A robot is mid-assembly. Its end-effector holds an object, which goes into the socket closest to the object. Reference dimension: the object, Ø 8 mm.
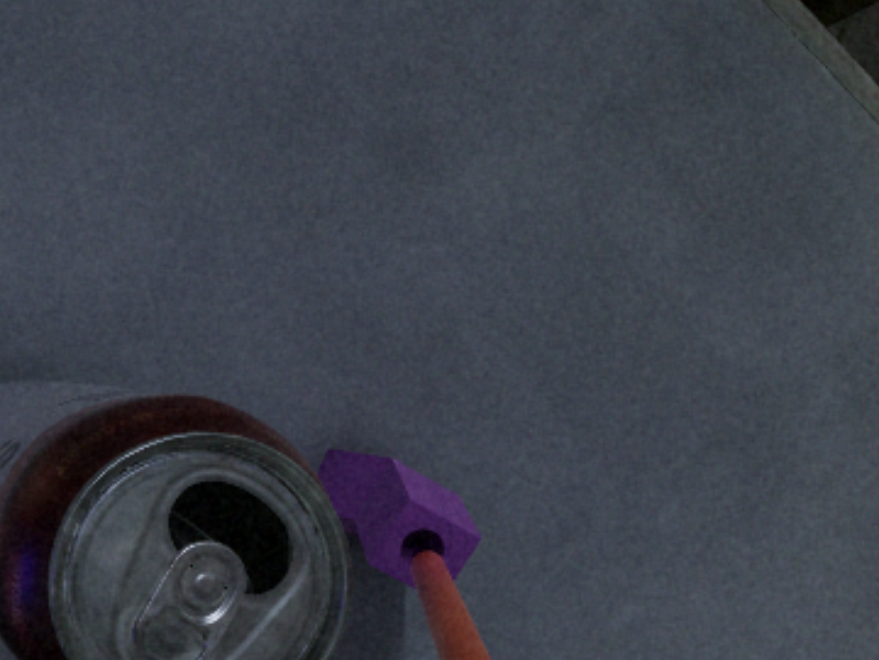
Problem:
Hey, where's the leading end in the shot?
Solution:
[427, 567]
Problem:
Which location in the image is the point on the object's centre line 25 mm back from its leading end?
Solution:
[435, 587]
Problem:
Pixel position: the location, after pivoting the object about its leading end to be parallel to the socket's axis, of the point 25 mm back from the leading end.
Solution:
[445, 611]
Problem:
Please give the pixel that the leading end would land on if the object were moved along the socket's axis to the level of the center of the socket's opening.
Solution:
[416, 539]
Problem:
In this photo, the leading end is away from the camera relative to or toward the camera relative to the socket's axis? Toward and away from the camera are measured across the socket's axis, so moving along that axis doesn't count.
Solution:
Toward
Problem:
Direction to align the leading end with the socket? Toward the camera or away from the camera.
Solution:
Away
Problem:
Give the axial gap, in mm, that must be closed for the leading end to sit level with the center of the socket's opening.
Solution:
18 mm
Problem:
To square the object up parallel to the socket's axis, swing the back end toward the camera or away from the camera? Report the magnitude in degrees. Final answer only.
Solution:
13° away
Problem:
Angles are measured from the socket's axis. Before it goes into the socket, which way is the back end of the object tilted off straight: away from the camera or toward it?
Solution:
The back end is tilted 13° toward the camera.
